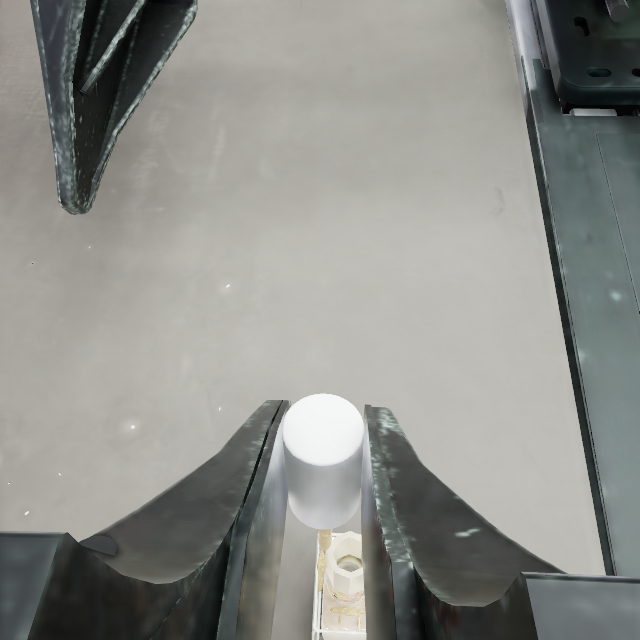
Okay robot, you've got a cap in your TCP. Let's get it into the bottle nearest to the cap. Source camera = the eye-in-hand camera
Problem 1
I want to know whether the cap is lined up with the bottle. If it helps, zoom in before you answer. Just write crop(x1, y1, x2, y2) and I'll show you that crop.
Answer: crop(260, 500, 390, 630)
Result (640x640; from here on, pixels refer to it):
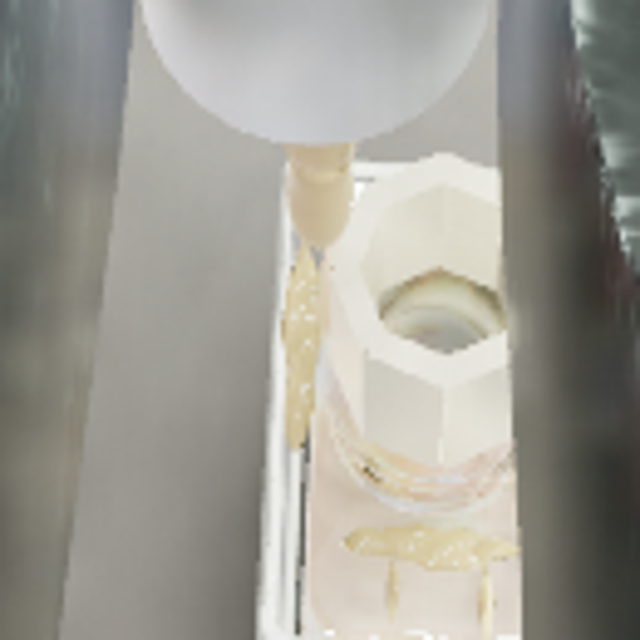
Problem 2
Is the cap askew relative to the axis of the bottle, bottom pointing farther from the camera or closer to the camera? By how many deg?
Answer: 6 deg closer
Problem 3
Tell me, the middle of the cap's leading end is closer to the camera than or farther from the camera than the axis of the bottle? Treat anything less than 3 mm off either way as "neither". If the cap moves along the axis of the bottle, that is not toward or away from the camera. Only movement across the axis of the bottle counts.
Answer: neither
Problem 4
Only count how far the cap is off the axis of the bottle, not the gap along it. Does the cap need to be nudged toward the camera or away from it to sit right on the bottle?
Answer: Toward it
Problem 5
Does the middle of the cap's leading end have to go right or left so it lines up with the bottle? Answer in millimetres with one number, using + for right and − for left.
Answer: 6.0
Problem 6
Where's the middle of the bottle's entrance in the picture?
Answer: [444, 268]
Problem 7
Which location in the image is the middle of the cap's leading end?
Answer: [321, 223]
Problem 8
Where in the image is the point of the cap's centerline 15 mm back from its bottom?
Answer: [318, 95]
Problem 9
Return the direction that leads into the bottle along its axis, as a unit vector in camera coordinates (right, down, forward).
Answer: [0.01, 0.55, 0.84]
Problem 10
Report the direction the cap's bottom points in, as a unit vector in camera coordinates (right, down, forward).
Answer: [0.01, 0.63, 0.78]
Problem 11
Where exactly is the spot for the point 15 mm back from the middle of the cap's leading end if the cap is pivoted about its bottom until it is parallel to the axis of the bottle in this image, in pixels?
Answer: [318, 127]
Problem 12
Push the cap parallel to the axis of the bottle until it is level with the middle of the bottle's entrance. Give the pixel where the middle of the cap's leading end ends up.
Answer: [321, 231]
